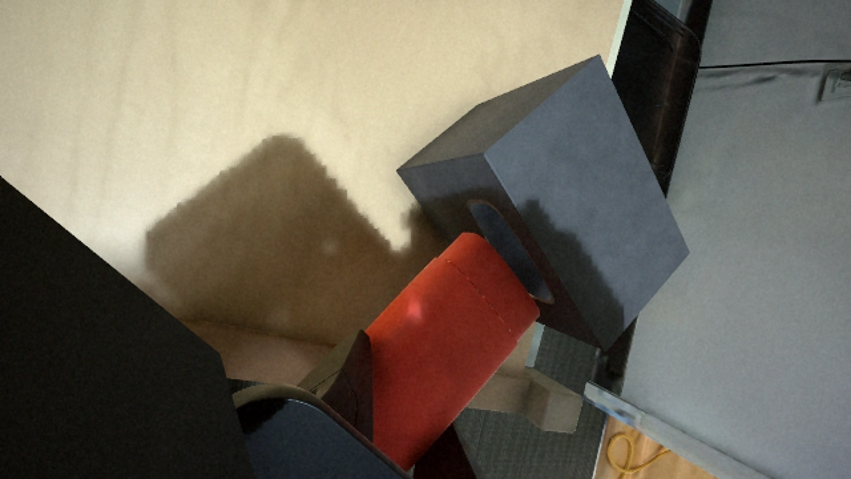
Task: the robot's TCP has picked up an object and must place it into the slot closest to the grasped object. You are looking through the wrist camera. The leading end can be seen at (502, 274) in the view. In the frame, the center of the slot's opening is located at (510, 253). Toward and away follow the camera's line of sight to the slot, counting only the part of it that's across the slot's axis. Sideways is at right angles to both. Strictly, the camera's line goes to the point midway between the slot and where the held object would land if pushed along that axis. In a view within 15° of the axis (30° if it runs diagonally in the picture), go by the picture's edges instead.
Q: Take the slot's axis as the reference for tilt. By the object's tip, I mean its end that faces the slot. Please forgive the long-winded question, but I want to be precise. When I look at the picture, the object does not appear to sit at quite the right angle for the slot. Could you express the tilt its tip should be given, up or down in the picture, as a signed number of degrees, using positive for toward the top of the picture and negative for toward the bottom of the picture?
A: -3°
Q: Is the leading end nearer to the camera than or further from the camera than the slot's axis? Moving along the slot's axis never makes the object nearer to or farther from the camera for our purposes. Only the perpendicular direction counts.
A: Further
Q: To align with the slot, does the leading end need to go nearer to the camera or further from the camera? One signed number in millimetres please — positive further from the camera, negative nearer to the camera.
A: -5.9
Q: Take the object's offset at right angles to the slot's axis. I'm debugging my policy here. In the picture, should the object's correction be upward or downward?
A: Upward
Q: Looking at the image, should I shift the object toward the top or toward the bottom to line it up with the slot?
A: Shift it toward the top of the image.
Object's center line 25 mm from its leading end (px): (454, 326)
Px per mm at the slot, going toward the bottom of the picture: 3.0
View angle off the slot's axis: 68°
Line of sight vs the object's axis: 71°
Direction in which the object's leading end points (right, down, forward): [0.69, -0.68, 0.26]
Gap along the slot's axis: 5.4 mm
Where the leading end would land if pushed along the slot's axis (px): (512, 263)
